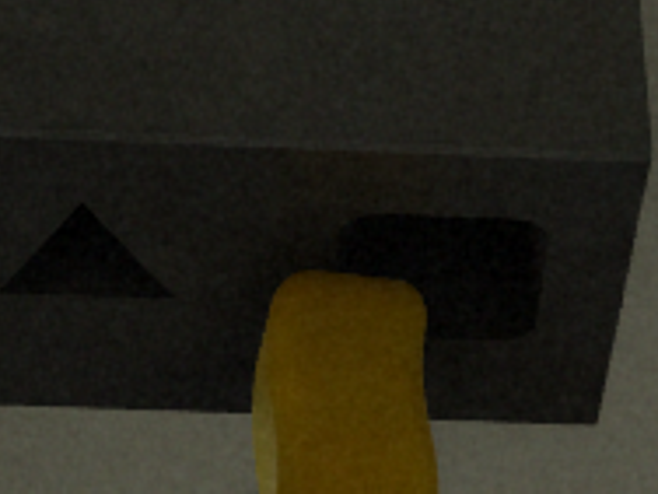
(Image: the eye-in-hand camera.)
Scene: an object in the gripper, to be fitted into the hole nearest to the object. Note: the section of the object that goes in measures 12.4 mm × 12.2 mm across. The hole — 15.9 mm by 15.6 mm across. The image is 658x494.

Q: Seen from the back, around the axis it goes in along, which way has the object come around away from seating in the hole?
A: Clockwise

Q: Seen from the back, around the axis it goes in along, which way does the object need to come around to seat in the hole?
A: Counterclockwise

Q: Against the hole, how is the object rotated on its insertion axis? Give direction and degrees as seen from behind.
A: Clockwise 7°

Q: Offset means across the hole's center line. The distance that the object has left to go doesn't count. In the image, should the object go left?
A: No

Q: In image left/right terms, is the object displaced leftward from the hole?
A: Yes

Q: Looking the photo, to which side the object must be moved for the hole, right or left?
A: Right
